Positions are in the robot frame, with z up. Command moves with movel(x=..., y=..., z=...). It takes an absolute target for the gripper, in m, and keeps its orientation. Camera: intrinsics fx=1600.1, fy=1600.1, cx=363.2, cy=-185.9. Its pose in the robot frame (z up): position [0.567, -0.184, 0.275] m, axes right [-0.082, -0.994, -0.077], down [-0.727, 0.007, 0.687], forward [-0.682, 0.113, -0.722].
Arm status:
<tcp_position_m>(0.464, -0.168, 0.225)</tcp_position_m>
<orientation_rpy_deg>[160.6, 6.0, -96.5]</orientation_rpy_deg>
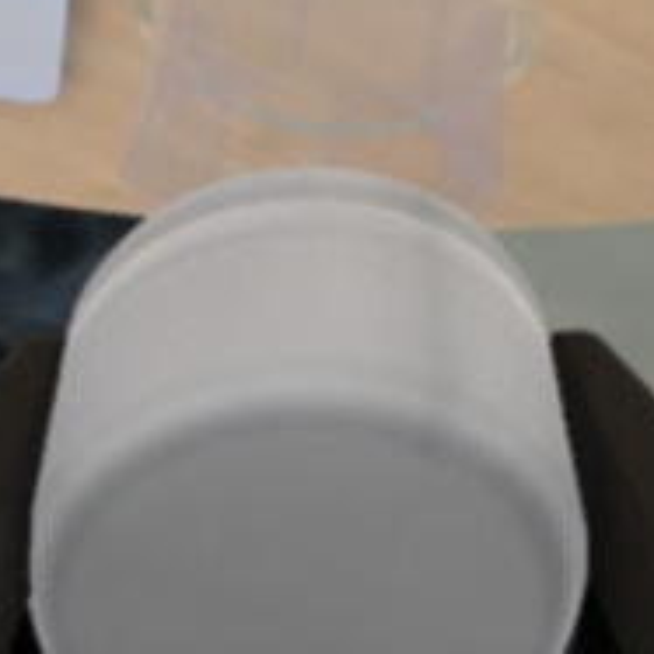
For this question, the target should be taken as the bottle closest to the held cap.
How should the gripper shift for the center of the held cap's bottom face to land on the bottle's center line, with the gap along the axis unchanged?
movel(x=0.469, y=-0.168, z=0.225)
